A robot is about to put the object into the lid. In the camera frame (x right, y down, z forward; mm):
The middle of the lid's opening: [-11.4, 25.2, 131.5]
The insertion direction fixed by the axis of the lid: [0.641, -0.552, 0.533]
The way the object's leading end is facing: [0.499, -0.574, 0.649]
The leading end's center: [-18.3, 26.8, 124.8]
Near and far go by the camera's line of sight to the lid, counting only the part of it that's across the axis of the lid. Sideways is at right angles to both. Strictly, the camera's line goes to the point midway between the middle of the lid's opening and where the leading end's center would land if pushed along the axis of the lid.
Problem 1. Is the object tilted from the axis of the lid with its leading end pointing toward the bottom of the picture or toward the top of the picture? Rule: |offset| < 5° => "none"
Up

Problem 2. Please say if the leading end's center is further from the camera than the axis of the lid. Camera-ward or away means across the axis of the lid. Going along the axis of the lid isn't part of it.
No

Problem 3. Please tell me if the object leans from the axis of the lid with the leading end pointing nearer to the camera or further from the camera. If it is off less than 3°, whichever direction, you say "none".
Further

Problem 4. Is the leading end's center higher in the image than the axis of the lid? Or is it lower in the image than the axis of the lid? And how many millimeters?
Higher, 3.1 mm
